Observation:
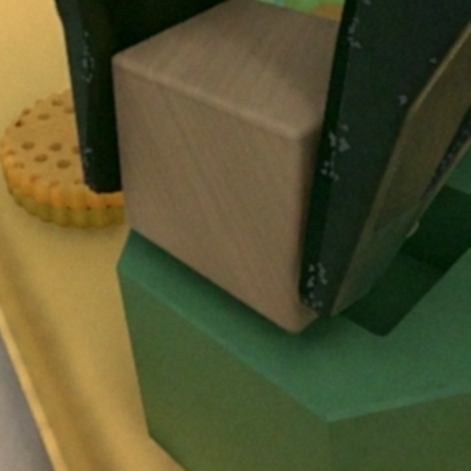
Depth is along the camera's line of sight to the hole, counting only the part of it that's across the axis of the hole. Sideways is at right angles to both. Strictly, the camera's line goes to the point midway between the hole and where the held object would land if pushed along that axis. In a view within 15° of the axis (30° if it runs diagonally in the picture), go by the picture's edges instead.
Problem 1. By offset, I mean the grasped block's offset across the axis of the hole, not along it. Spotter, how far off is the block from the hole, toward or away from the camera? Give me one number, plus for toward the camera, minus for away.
+6.6 mm

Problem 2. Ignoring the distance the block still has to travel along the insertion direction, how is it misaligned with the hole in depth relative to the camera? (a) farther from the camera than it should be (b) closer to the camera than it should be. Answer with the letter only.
b

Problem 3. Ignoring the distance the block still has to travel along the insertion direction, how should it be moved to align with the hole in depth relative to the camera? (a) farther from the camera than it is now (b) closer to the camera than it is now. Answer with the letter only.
a

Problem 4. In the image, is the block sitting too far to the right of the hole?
No

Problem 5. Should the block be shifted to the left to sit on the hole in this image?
No

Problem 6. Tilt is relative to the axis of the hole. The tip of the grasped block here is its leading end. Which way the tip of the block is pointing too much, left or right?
It points too much to the left.

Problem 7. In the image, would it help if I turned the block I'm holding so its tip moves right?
Yes

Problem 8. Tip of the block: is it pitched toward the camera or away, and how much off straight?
Toward, 3°

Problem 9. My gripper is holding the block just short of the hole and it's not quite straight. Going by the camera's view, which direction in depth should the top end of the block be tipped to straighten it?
Toward the camera
